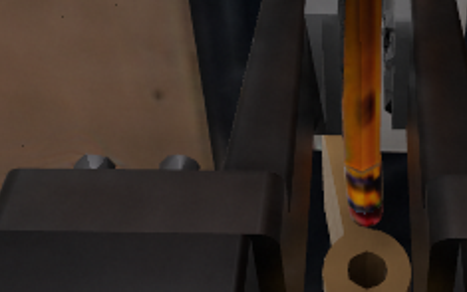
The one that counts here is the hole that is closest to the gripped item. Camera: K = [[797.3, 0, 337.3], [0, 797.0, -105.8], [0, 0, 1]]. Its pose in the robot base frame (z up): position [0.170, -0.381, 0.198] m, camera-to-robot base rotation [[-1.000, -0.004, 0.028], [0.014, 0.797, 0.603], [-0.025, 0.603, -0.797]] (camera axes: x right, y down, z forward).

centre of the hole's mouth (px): (367, 269)
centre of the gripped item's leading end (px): (365, 216)
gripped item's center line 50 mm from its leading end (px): (361, 72)
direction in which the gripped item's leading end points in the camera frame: [0.04, 0.80, 0.60]
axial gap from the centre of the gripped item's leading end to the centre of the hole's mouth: 12 mm
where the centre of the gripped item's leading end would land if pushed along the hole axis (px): (365, 244)
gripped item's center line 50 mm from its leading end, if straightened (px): (367, 74)
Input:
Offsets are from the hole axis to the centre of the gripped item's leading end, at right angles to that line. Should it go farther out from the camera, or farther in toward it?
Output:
Farther in toward the camera, 6 mm.
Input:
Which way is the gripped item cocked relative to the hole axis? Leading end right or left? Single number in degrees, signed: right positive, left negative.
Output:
1
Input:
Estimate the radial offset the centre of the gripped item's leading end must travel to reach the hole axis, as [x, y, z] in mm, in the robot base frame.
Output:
[-0.3, 0.0, 6.3]
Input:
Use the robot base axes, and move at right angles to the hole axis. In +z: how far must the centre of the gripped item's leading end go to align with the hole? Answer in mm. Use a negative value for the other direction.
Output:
6
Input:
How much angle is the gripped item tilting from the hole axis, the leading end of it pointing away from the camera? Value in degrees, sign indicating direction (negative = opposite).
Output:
0
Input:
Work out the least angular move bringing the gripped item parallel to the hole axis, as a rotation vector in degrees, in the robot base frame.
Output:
[0, 0, -1]
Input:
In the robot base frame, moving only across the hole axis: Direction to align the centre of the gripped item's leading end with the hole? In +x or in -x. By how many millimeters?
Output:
0 mm
